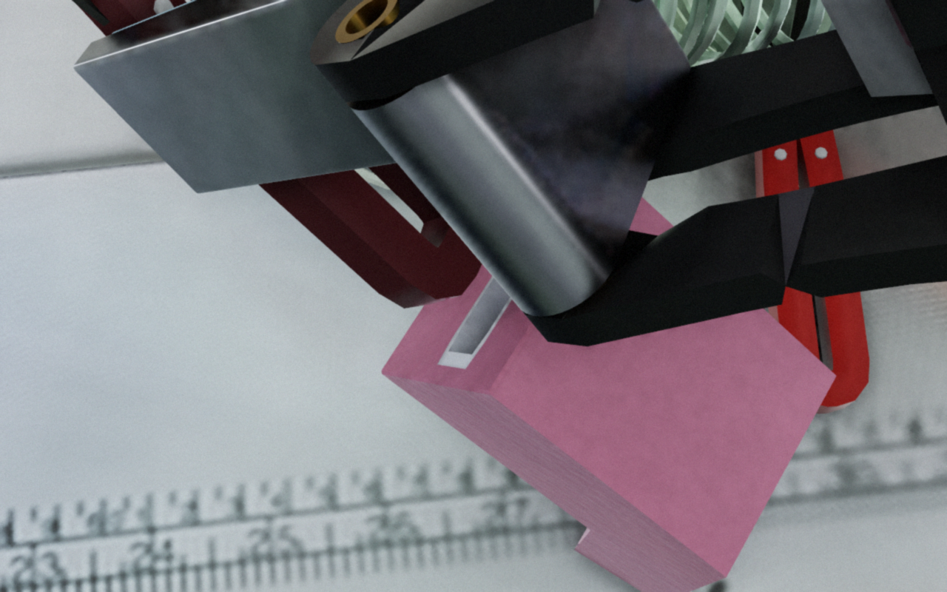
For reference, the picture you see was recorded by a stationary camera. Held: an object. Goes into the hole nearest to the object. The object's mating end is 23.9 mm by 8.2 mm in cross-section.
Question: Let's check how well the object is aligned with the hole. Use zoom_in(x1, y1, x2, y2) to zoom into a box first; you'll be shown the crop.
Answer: zoom_in(250, 50, 620, 420)
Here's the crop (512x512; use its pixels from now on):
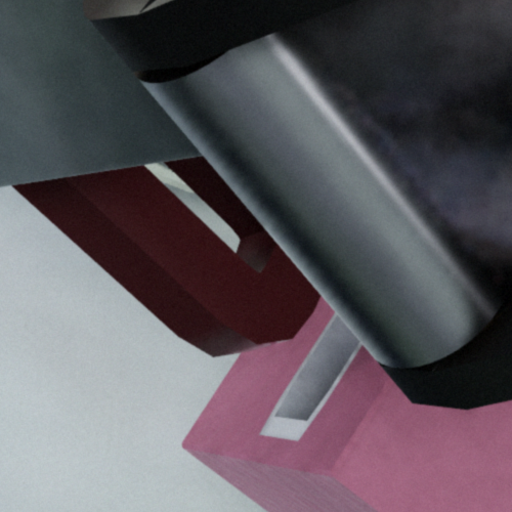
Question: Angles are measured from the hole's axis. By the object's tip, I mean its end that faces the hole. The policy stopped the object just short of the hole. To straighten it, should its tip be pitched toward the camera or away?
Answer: Its tip should be pitched toward the camera.
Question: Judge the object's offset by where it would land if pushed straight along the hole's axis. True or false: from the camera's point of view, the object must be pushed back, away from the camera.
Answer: True
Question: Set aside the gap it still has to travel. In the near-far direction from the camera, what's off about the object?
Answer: It's too near the camera.
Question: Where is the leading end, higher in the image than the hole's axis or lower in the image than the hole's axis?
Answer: Lower
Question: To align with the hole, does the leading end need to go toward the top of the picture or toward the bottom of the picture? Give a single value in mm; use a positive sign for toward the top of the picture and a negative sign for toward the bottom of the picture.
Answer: 1
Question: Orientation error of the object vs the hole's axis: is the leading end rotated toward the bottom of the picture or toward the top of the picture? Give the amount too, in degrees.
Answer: 4° down
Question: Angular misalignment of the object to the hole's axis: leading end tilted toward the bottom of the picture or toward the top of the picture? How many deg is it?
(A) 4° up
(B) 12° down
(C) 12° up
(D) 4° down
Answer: D
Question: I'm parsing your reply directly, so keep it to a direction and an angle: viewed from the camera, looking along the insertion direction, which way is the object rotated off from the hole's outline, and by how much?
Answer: counterclockwise 20°
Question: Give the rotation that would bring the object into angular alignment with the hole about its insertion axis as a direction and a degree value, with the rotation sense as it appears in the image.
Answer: clockwise 20 deg
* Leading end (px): (298, 302)
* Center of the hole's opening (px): (348, 328)
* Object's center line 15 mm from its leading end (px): (208, 216)
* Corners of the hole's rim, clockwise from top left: (384, 241), (425, 239), (309, 421), (272, 416)
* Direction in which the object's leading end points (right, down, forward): [0.64, 0.61, 0.46]
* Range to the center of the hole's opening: 19.8 cm
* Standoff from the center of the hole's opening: 7 mm
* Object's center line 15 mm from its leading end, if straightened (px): (199, 221)
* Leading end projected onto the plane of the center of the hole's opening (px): (342, 339)
